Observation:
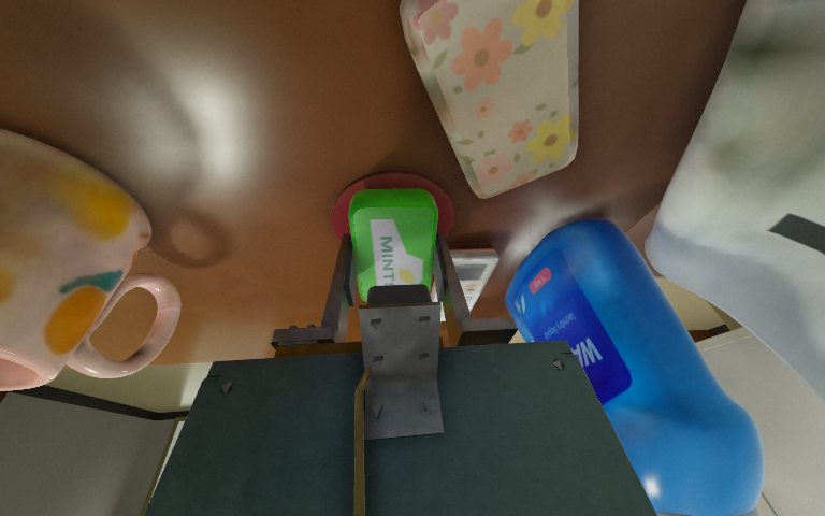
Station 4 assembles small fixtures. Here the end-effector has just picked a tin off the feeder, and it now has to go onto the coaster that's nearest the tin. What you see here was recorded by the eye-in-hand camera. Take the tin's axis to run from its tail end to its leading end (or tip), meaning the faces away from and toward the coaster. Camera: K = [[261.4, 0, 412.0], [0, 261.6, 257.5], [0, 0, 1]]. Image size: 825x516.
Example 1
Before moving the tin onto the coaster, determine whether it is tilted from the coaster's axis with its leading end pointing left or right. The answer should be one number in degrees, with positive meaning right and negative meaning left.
0
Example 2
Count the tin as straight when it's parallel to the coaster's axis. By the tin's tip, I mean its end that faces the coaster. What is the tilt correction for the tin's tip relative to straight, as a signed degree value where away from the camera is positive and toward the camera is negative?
-14°
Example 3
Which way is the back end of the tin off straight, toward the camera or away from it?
Toward the camera, by 14°.
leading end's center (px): (393, 243)
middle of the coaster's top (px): (394, 225)
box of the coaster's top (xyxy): [330, 173, 455, 261]
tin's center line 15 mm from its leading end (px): (394, 256)
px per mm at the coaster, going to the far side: 0.9
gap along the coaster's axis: 17.8 mm
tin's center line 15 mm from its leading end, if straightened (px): (395, 260)
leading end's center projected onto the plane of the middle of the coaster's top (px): (392, 225)
